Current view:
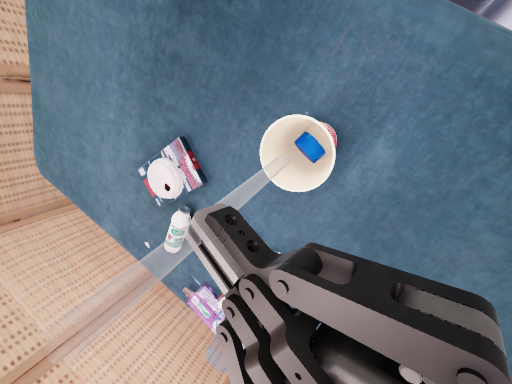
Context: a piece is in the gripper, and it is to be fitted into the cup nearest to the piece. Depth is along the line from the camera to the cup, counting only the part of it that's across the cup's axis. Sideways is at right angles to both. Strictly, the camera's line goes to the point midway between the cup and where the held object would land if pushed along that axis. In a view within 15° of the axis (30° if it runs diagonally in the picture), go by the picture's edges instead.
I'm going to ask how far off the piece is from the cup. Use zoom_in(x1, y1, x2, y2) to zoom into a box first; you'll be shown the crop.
zoom_in(190, 80, 330, 220)
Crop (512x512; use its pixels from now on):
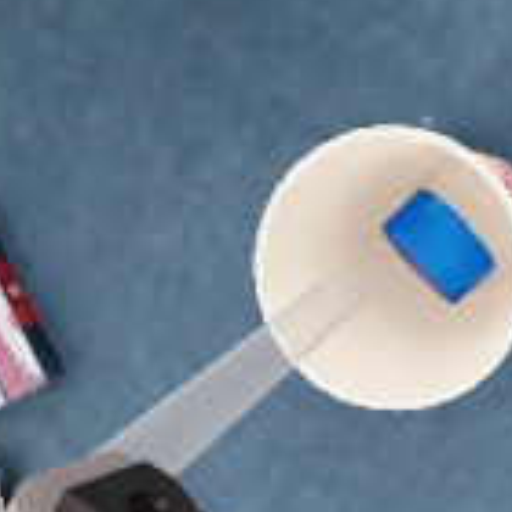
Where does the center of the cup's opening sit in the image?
[382, 276]
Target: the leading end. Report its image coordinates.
[343, 292]
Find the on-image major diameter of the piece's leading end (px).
45
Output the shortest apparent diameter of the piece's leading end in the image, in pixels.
40
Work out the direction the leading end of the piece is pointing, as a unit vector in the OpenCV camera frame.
[0.45, -0.40, 0.80]
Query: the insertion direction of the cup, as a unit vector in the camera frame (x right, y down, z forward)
[0.43, -0.31, 0.85]
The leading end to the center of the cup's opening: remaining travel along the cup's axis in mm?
Hard to tell at this size: probably 18 to 43 mm. A closer look would settle it.
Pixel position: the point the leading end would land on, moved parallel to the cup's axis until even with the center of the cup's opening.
[378, 272]
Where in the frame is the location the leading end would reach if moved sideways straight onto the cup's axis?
[348, 297]
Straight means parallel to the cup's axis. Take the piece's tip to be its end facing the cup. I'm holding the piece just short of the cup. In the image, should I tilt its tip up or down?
Down
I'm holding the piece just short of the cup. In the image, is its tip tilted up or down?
Up
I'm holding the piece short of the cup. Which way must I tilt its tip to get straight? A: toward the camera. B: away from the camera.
B
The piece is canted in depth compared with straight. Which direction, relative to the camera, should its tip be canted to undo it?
Away from the camera
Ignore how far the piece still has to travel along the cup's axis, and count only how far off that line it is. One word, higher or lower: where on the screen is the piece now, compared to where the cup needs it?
higher
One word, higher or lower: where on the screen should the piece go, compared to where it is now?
lower
